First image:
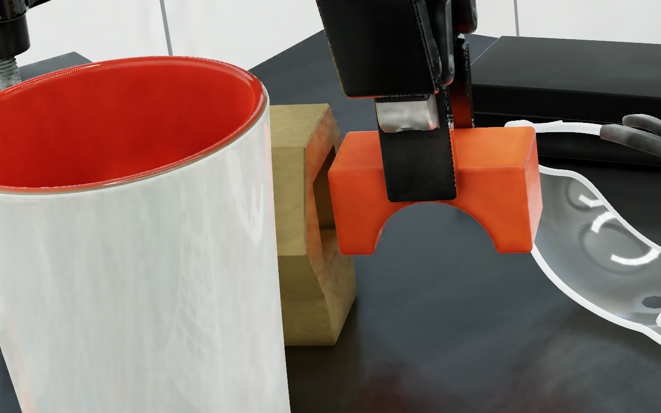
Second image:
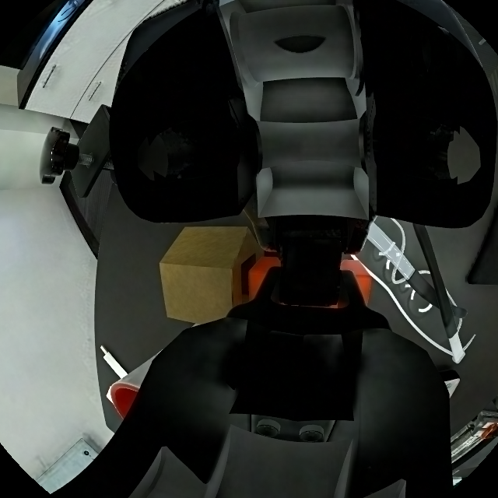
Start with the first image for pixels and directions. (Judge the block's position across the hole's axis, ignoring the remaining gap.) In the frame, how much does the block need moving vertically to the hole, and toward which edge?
4.2 mm, toward the bottom edge
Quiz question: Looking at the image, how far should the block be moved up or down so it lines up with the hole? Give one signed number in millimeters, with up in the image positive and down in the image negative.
-4.2 mm
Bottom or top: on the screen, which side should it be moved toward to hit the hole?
bottom
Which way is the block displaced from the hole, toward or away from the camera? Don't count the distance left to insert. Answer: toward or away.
toward
